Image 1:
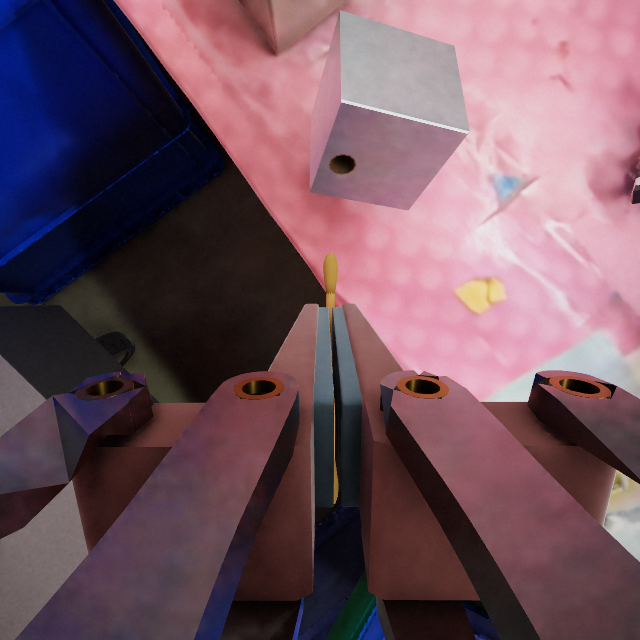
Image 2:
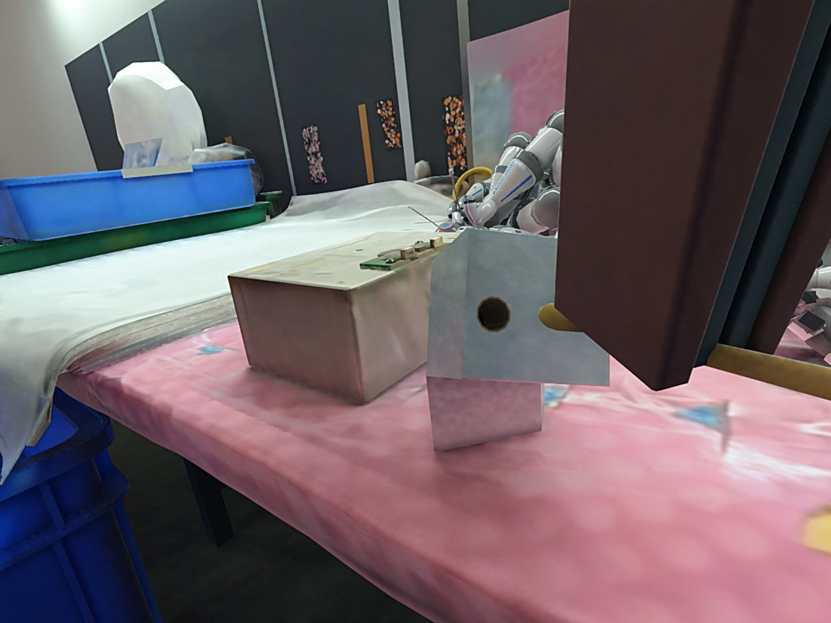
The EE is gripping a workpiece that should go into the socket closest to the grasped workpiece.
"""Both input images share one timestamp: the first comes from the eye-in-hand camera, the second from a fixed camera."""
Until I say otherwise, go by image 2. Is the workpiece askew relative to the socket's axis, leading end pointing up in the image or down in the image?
up
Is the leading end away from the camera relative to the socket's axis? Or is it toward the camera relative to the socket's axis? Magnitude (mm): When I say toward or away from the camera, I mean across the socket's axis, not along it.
toward, 4 mm
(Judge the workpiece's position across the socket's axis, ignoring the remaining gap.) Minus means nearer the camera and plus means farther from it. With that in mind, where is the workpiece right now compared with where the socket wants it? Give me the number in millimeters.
-4 mm
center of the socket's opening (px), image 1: (342, 164)
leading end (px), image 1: (330, 253)
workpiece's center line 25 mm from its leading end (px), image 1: (330, 330)
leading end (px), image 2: (543, 313)
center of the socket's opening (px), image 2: (493, 314)
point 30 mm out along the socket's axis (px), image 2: (549, 297)
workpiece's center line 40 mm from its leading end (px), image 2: (744, 362)
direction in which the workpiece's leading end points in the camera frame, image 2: [-0.25, -0.12, 0.96]
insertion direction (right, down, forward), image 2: [-0.20, 0.12, 0.97]
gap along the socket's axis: 34 mm
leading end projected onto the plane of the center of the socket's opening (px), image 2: (481, 328)
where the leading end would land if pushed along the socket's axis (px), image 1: (330, 170)
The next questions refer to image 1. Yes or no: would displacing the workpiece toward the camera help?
Yes
